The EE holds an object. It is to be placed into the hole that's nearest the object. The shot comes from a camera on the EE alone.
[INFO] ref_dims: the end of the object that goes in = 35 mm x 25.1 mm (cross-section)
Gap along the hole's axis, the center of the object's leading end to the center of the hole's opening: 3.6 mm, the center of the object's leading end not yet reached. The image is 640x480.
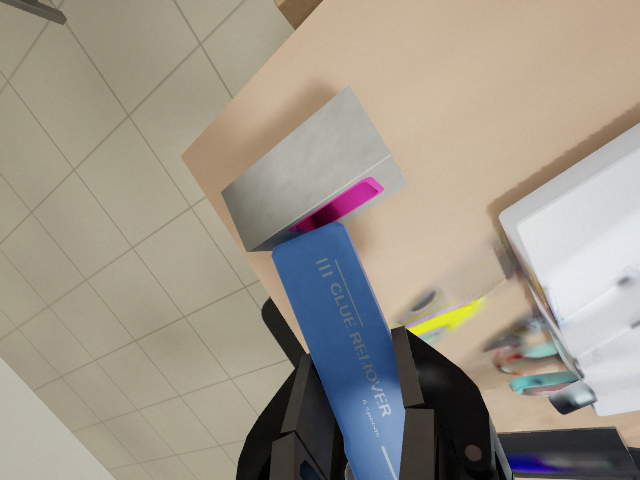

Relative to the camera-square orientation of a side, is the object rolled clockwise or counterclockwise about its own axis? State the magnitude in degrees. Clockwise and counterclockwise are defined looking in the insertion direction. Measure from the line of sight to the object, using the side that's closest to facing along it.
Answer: counterclockwise, 11.0°

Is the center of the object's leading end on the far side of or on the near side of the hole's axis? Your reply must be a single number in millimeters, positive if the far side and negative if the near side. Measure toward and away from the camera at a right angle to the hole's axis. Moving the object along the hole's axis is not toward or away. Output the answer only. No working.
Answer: 2

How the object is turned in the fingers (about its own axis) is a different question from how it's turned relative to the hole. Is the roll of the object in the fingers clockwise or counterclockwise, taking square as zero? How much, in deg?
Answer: clockwise, 5.9°

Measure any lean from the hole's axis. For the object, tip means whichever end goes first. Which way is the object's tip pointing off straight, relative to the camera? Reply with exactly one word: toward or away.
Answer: toward

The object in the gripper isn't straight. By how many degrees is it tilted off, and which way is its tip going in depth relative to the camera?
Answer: 9.6°, tip toward the camera

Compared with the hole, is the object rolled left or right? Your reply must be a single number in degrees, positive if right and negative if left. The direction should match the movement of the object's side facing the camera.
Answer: 13.1

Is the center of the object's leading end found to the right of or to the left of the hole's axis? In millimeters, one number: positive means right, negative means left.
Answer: -17

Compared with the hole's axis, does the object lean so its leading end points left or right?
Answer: right

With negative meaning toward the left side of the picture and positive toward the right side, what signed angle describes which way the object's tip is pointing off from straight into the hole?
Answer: +4.7°
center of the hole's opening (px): (337,209)
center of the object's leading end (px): (308,234)
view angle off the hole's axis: 73.5°
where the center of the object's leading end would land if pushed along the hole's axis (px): (305,227)
